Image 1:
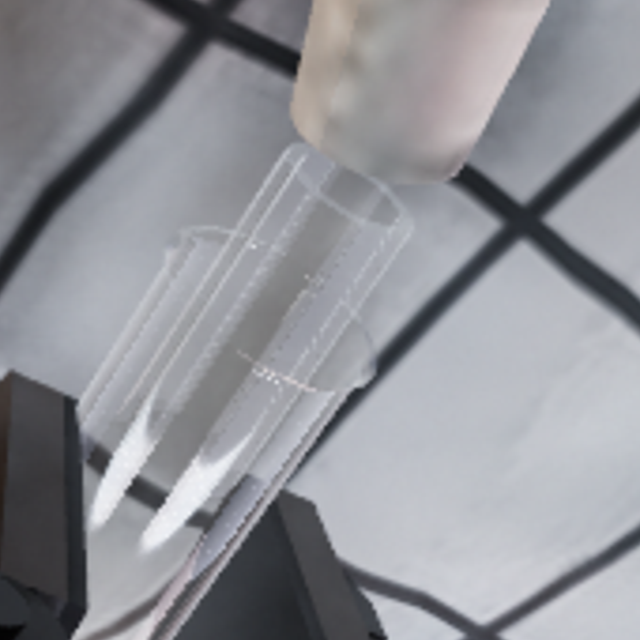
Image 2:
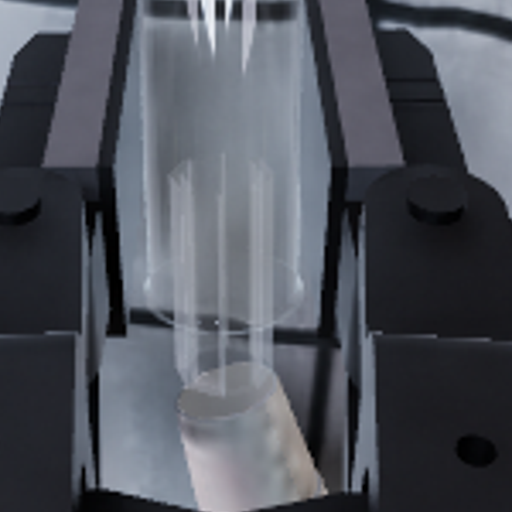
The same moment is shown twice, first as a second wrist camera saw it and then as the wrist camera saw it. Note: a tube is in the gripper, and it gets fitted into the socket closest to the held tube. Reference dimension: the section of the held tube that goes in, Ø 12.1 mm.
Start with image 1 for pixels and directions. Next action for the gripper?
Tilt the tube's tail end 13° right and 9° to the far side, pivoting on its leading end. Move the tube 0.5 mm right and 2.0 mm to the far side. Then guide it straight in.
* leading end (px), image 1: (350, 188)
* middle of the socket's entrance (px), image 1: (376, 136)
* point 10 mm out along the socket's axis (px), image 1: (340, 235)
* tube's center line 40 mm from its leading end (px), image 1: (123, 527)
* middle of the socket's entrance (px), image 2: (225, 390)
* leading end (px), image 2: (224, 368)
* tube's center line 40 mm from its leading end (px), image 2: (220, 92)
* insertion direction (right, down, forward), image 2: [0.29, 0.89, 0.35]
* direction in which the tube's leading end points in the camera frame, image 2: [0.04, 0.88, 0.46]
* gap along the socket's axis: 4.3 mm
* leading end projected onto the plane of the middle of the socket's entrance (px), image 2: (232, 395)
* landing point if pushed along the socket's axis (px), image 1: (366, 144)

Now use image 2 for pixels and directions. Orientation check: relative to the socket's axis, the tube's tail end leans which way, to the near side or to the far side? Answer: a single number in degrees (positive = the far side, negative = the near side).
-8

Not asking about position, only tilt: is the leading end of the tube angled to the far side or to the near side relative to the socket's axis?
far side
